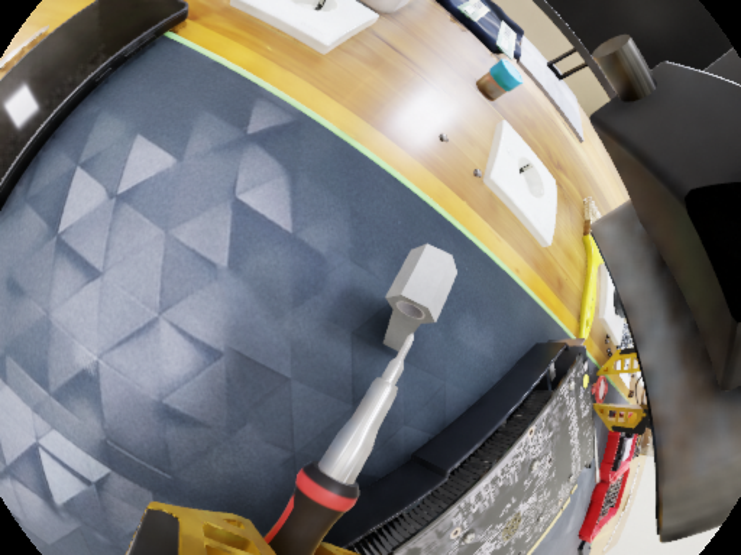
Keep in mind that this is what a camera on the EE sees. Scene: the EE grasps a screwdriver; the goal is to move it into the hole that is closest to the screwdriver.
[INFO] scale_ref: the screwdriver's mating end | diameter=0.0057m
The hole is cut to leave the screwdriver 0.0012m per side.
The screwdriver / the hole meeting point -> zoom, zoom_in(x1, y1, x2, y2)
zoom_in(330, 260, 490, 420)
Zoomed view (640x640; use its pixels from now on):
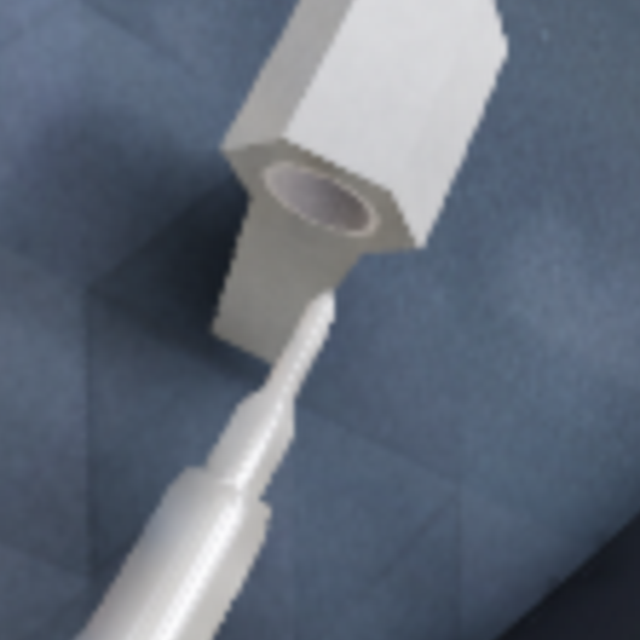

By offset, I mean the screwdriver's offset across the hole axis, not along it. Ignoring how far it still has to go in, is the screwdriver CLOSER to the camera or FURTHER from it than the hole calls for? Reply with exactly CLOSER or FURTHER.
CLOSER

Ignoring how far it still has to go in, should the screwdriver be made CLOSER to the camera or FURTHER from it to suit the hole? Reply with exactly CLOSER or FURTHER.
FURTHER

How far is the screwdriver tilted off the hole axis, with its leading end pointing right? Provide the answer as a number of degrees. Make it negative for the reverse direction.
1

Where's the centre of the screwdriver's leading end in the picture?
x=332, y=288

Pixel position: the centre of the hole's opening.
x=320, y=200

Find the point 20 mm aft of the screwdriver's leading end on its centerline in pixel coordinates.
x=192, y=555

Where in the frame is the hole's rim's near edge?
x=328, y=179

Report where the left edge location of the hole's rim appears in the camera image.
x=270, y=175

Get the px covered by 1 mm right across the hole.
13.6

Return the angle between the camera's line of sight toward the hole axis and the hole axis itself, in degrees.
68°

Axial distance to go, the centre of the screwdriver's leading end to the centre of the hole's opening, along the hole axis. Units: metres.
0.0073 m

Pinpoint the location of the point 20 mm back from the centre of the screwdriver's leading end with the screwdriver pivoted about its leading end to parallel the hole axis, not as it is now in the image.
x=195, y=556
